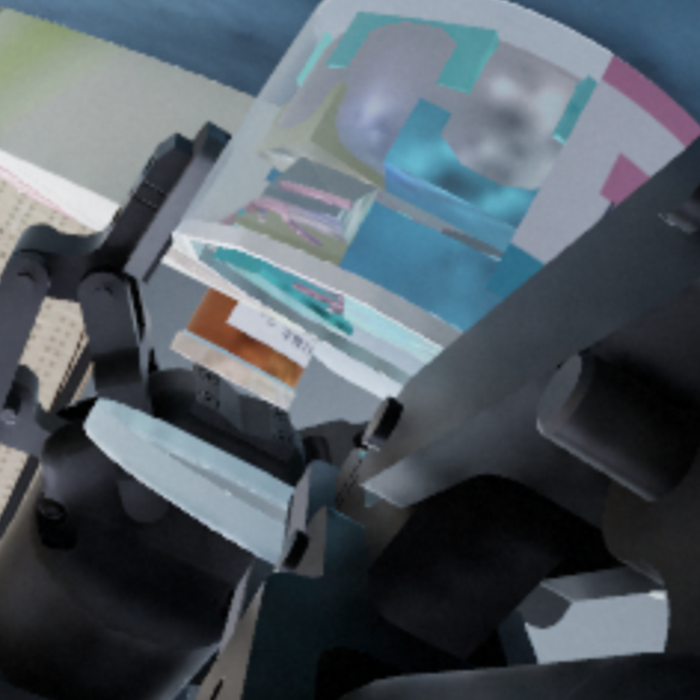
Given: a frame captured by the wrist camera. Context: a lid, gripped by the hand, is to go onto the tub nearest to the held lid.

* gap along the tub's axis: 34.8 mm
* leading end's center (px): (319, 517)
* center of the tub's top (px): (395, 360)
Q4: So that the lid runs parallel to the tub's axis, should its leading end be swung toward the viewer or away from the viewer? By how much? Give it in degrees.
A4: toward, 1°
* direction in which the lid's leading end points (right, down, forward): [0.48, -0.87, -0.04]
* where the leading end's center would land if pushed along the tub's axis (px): (400, 369)
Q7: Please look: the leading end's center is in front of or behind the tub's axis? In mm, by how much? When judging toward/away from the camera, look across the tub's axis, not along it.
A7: Can't tell exactly from this view: probably between 6.0 mm behind and 28.0 mm behind. I'd look again from closer, or from another side.
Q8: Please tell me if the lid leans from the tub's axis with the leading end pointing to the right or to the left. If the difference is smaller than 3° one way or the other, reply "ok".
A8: ok
